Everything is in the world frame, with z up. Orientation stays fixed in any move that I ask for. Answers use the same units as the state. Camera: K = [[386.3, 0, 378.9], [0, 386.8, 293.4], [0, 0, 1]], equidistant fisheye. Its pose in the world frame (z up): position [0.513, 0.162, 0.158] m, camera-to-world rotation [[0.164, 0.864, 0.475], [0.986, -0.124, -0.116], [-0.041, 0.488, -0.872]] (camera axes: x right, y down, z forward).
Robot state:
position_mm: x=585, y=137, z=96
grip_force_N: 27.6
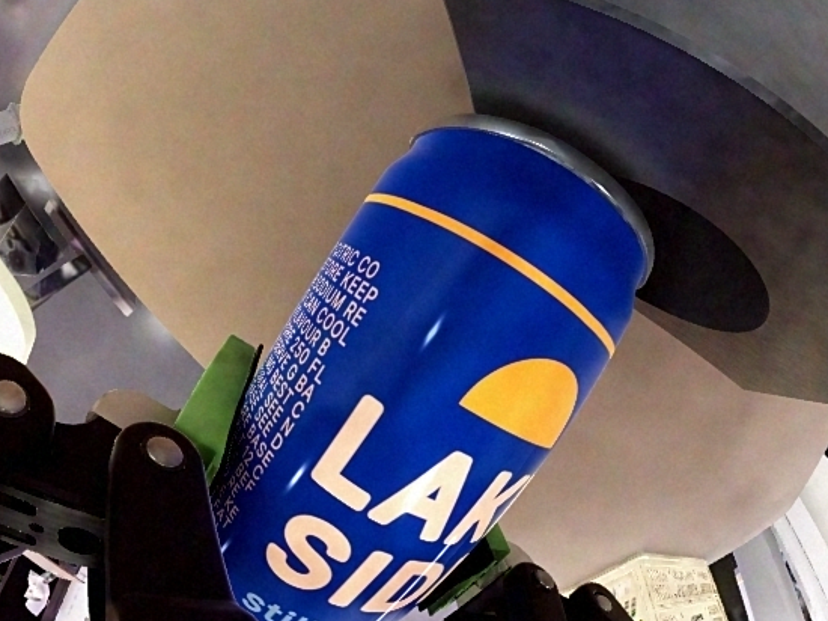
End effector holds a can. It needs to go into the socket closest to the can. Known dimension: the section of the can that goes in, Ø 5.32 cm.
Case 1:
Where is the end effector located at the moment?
x=585, y=137, z=96
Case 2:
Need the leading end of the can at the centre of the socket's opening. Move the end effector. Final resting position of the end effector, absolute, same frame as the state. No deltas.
x=596, y=158, z=106
